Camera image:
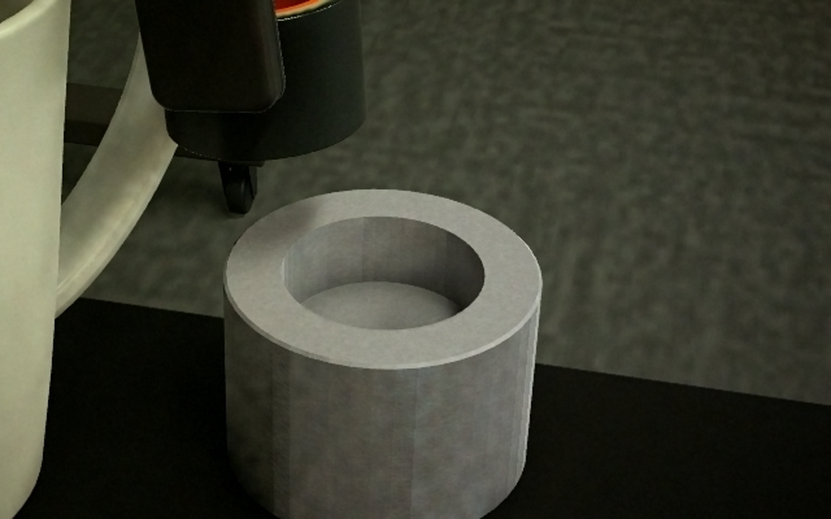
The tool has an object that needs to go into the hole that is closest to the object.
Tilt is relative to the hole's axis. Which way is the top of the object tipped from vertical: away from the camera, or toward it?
away

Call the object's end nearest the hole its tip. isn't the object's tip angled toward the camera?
yes

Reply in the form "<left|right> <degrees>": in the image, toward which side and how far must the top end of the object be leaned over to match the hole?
right 5

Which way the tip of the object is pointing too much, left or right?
It points too much to the right.

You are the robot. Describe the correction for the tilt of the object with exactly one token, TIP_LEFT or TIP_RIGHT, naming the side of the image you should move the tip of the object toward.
TIP_LEFT

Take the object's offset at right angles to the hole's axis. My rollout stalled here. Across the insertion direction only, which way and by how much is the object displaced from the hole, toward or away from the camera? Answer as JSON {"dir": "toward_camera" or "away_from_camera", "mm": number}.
{"dir": "away_from_camera", "mm": 11}

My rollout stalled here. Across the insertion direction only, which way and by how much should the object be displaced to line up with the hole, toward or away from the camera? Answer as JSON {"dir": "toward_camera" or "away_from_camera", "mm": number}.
{"dir": "toward_camera", "mm": 11}

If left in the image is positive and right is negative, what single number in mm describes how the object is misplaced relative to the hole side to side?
+21 mm

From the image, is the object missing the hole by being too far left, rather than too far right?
Yes
